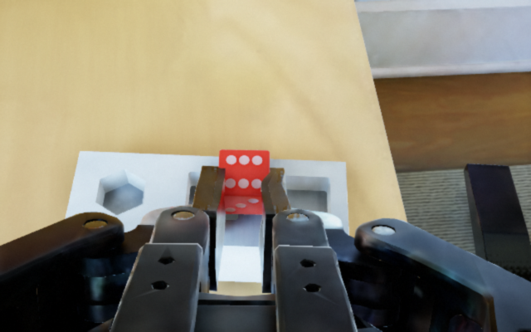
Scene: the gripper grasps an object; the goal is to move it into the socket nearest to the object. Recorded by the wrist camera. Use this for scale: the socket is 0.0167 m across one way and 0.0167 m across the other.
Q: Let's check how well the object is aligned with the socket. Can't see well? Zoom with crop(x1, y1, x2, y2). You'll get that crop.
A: crop(160, 80, 360, 280)
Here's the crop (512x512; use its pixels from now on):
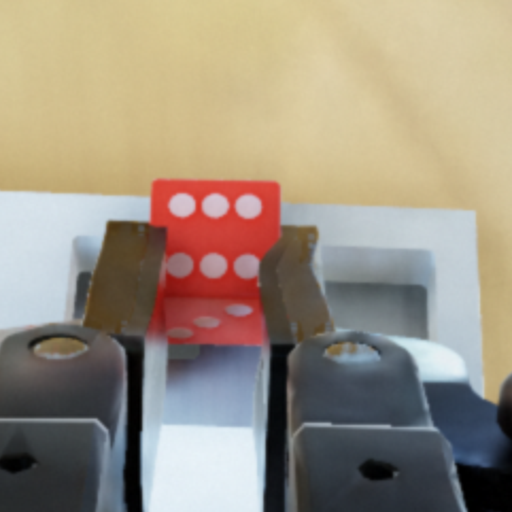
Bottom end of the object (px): [215, 289]
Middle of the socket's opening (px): [134, 295]
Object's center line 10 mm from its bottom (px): [214, 253]
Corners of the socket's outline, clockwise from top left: [72, 235], [206, 240], [199, 359], [60, 353]
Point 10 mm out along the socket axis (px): [131, 254]
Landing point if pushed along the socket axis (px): [215, 303]
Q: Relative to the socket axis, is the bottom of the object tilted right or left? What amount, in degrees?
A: 1° right
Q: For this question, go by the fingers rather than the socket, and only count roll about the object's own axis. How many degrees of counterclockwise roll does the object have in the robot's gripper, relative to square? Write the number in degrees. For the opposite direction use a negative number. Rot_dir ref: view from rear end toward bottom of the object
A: 0
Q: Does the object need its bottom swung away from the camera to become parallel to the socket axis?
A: No
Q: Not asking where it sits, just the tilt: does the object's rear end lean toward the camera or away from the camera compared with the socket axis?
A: Toward
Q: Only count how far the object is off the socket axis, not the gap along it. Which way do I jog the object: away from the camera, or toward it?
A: away
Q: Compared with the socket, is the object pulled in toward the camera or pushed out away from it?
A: Pulled in
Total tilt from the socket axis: 6°
